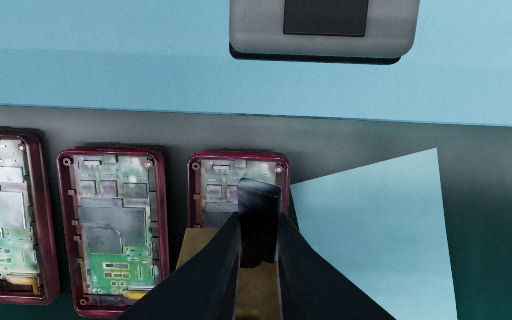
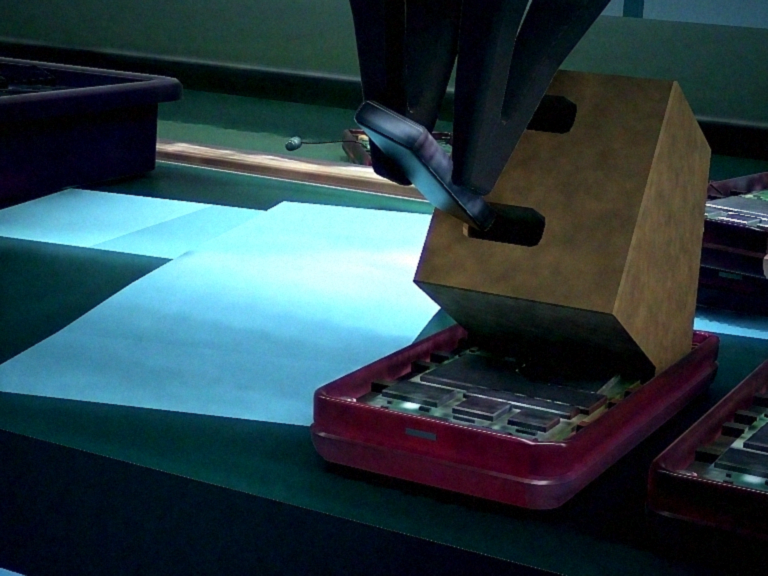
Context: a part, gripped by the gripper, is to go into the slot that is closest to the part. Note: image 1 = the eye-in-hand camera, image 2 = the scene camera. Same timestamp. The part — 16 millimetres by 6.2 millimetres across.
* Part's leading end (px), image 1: (259, 255)
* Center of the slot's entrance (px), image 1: (241, 258)
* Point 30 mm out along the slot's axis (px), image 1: (239, 219)
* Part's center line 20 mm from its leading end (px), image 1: (259, 229)
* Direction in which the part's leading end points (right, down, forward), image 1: [0.01, 0.75, 0.66]
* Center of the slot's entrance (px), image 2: (504, 223)
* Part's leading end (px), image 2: (464, 209)
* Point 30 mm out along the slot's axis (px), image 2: (457, 168)
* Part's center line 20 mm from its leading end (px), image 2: (433, 174)
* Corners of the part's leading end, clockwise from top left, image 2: (443, 184), (500, 214), (487, 235), (429, 204)
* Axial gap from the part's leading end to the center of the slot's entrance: 4.1 mm
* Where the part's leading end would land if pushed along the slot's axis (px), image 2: (471, 216)
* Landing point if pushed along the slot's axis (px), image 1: (258, 260)
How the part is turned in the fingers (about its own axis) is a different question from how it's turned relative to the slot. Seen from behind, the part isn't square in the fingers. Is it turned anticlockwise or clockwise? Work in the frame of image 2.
clockwise
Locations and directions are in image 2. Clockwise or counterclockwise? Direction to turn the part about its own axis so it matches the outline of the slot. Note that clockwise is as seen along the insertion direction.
Counterclockwise
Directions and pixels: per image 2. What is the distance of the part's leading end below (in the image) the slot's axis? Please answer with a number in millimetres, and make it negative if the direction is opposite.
-2.8
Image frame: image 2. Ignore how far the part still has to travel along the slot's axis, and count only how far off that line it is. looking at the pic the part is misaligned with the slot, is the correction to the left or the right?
to the right
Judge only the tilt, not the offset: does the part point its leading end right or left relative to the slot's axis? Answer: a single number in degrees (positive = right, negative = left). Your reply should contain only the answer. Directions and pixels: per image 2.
-0.8
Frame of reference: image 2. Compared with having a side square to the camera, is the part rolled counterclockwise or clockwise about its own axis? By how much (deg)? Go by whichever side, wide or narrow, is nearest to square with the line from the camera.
18.0° counterclockwise
